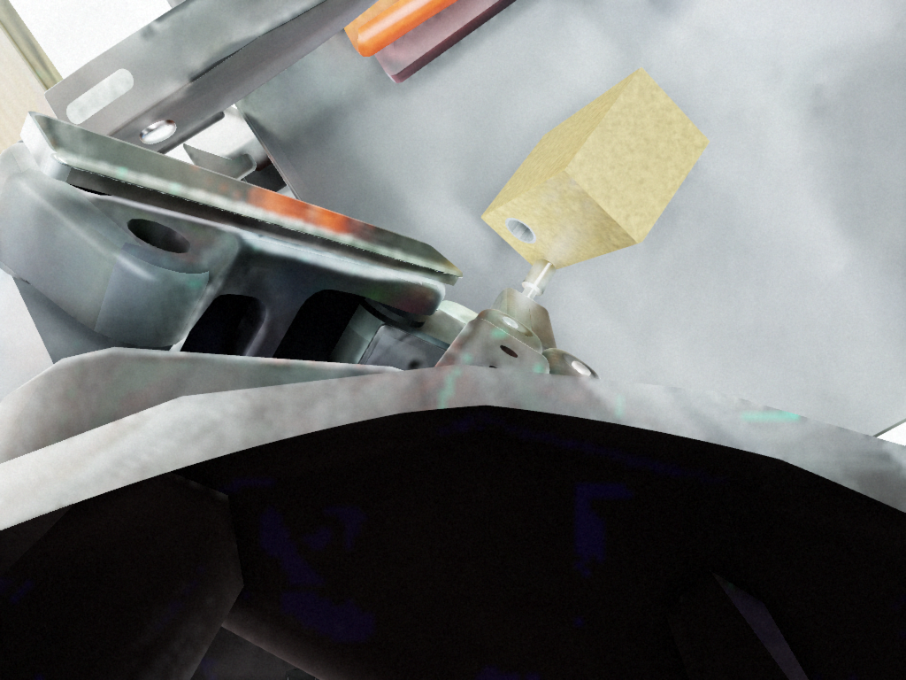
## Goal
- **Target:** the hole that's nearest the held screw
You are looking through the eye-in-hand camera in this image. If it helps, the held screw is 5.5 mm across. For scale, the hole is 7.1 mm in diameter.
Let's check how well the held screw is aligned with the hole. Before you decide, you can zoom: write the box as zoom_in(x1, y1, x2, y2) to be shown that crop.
zoom_in(480, 180, 620, 320)
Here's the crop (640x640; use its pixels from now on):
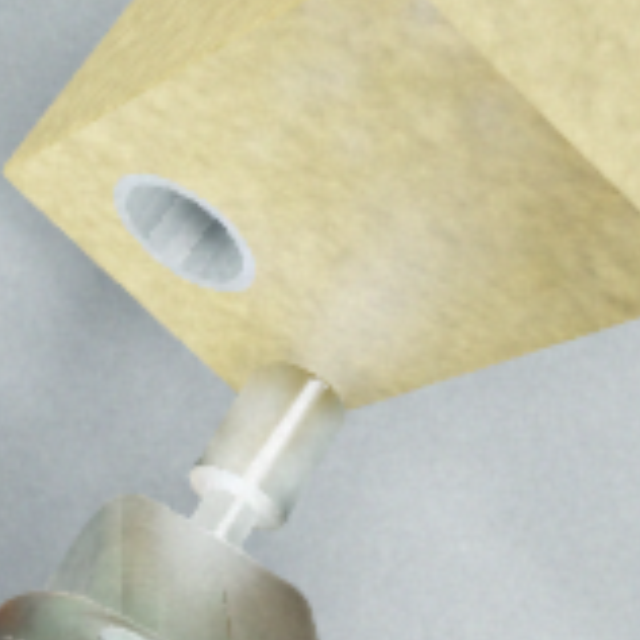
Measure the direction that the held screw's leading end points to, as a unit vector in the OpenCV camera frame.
[0.52, -0.81, 0.27]
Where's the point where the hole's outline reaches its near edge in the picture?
(201, 205)
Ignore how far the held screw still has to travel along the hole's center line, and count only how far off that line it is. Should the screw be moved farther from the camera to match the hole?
No
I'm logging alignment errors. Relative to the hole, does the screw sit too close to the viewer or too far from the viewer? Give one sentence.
It sits too far from the viewer.
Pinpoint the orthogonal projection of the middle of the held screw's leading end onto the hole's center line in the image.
(175, 244)
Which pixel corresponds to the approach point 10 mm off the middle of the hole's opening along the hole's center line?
(76, 378)
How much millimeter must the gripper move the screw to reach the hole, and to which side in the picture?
9.8 mm to the left
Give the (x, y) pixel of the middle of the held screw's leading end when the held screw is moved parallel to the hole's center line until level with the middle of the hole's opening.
(310, 379)
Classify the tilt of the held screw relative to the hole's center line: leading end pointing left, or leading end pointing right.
left
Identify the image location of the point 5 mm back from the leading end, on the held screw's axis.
(256, 466)
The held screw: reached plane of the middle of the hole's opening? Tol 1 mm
yes
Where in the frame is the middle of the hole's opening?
(183, 233)
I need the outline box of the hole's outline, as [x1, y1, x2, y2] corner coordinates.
[125, 183, 243, 282]
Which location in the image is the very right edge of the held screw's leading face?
(347, 419)
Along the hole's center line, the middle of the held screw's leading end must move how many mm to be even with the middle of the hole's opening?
0.8 mm
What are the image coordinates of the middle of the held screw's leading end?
(302, 390)
